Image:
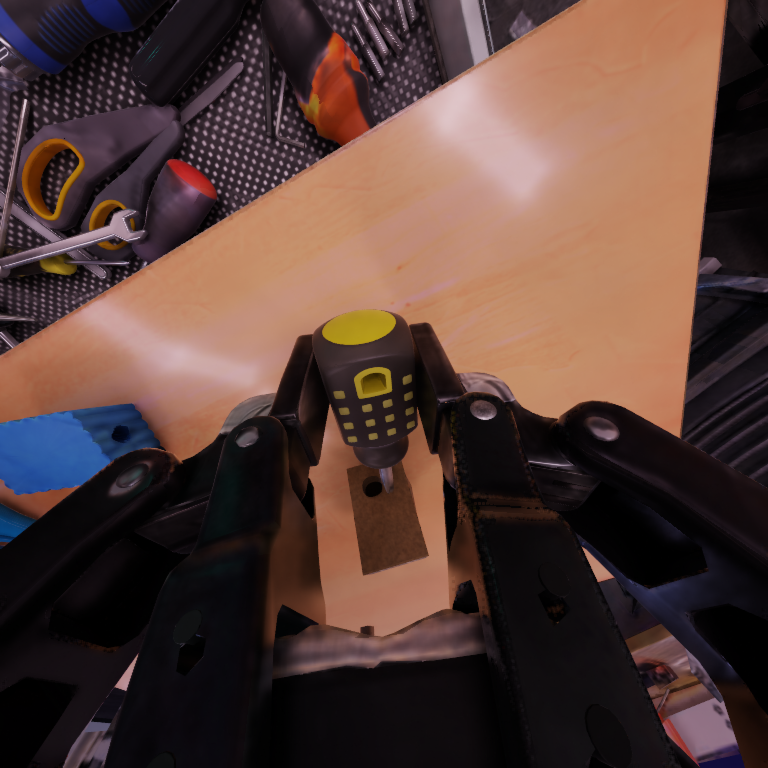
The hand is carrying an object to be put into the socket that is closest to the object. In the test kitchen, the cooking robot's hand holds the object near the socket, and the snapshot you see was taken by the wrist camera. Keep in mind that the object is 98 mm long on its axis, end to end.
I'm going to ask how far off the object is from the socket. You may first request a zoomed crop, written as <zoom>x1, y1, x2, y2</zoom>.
<zoom>350, 440, 450, 540</zoom>
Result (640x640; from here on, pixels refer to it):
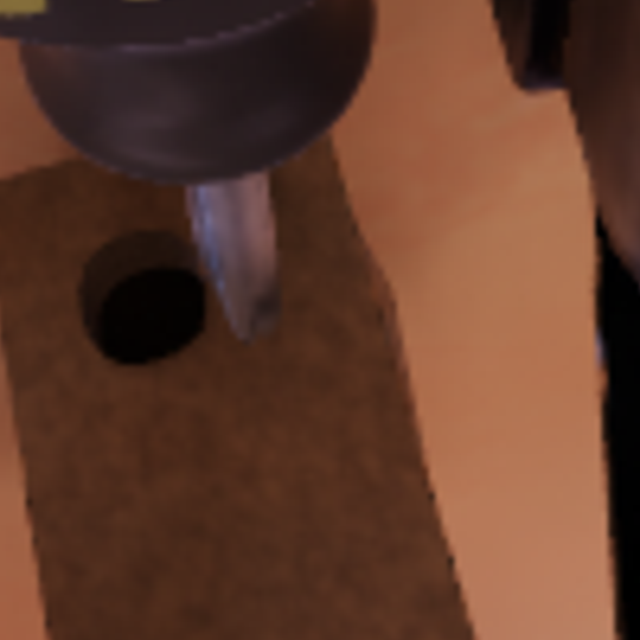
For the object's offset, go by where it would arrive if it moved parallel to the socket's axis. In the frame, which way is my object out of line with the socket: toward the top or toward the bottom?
bottom
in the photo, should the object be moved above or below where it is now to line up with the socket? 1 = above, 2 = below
1
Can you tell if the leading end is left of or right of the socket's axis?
Right
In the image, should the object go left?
Yes
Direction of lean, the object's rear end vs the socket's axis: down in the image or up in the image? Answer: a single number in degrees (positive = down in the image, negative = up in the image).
-14
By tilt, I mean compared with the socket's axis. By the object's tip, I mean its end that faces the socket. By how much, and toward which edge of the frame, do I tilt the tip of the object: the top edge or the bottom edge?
14° toward the top edge
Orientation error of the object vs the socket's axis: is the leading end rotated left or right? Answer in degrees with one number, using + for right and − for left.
+1
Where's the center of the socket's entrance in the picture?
(143, 295)
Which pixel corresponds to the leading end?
(254, 328)
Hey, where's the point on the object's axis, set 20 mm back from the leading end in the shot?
(231, 196)
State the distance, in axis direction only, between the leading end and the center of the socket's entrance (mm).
10.4
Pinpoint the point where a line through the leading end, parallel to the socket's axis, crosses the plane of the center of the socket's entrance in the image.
(262, 357)
